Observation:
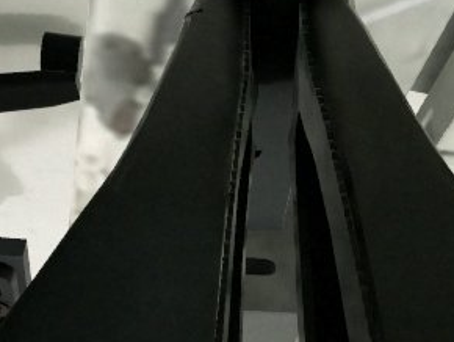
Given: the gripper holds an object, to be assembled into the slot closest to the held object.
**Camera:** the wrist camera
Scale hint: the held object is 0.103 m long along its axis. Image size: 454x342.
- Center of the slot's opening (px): [247, 266]
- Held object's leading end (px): [261, 225]
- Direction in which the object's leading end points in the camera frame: [-0.06, 0.51, 0.86]
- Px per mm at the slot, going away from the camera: 4.8
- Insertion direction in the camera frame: [-0.20, 0.62, 0.75]
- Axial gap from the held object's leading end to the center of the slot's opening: 0.0074 m
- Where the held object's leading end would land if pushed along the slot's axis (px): [255, 249]
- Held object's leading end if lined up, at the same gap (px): [254, 242]
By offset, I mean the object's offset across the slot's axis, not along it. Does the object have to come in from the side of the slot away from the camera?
Yes
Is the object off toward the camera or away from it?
away
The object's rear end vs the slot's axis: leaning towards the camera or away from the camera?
Towards
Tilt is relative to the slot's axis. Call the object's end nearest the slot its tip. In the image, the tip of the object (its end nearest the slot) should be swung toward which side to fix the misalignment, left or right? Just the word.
left
